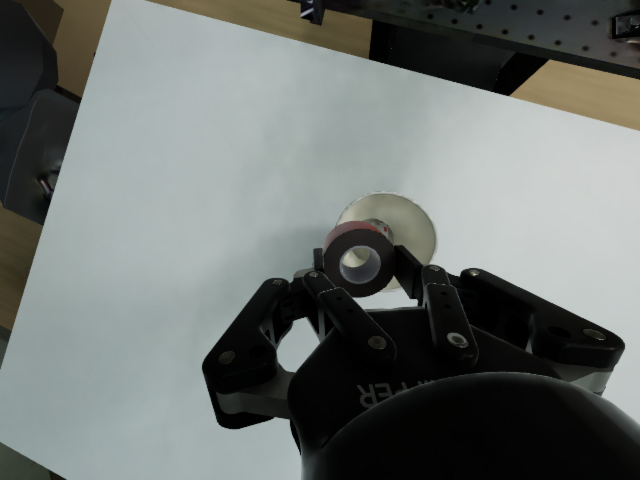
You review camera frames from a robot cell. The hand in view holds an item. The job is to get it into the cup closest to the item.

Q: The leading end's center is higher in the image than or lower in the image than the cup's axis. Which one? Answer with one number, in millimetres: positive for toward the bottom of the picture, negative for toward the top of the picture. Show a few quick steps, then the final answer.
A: Leading end at (354, 252), cup at (384, 241)
Gap along the axis ≈ 18.0 mm
Pushed straight in, it lands at (353, 251)
Its miss has a component of 10.5 px toward the bottom of the picture
Scale that way ≈ 1.15 px/mm
Offset = 10.5 / 1.15 = 9.1 mm
Answer: 9.1
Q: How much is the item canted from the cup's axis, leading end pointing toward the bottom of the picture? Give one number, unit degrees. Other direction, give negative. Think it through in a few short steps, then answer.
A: Leading end at (354, 252)
20 mm back along its center line: (358, 262)
If it were straight, that would be at (354, 254)
The difference has a component of 8.2 px toward the bottom of the picture
At about 1.38 px/mm, that's 8.2 / 1.38 = 5.9 mm
Its rear end leans asin(5.9 / 20) = 17° that way, so its leading end points toward the top of the picture
Answer: -17
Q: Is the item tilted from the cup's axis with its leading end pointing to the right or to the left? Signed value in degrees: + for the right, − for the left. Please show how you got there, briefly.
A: Leading end at (354, 252)
20 mm back along its center line: (358, 262)
If it were straight, that would be at (354, 254)
The difference has a component of 4.2 px to the right
At about 1.4 px/mm, that's 4.2 / 1.4 = 3.0 mm
Its rear end leans asin(3.0 / 20) = 9° that way, so its leading end points to the left
Answer: -9
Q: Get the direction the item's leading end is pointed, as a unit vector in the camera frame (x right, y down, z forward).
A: [-0.03, -0.30, 0.95]
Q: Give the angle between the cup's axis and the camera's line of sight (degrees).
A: 8°
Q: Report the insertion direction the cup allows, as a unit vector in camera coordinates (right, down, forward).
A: [0.13, 0.00, 0.99]
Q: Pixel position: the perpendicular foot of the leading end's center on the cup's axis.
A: (387, 241)
